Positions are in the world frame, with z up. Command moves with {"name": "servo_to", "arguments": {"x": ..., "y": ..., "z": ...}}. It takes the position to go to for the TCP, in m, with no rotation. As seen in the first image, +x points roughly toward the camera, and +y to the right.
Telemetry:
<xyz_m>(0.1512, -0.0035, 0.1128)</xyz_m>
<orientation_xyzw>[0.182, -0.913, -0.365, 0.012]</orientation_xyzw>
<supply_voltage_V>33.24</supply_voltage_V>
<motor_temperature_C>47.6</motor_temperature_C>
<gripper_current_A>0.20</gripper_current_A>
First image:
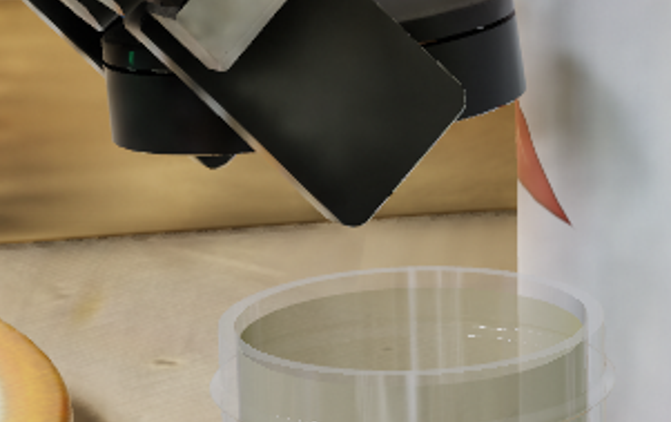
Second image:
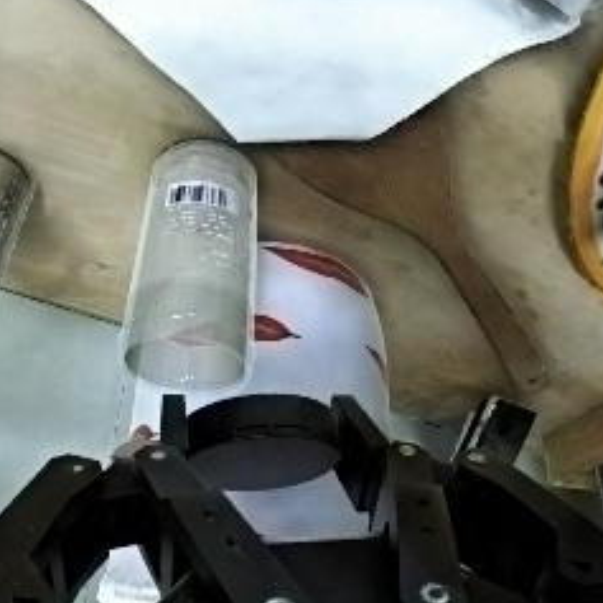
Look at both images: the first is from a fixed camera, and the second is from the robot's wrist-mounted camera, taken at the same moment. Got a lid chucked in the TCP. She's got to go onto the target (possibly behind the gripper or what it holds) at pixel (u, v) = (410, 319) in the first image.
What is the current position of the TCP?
(0.1512, -0.0035, 0.1128)

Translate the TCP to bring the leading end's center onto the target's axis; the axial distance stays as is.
{"name": "servo_to", "arguments": {"x": 0.1744, "y": 0.0075, "z": 0.1128}}
